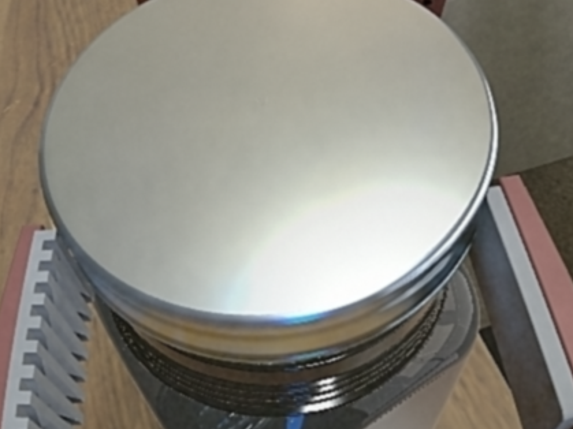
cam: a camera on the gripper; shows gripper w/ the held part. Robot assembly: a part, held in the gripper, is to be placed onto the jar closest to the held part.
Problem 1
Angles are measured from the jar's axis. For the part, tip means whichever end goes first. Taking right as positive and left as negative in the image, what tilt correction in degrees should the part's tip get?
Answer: -3°
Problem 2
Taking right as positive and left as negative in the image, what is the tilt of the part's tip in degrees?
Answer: 3°
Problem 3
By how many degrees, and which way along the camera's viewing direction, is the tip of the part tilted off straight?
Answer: 7° away from the camera
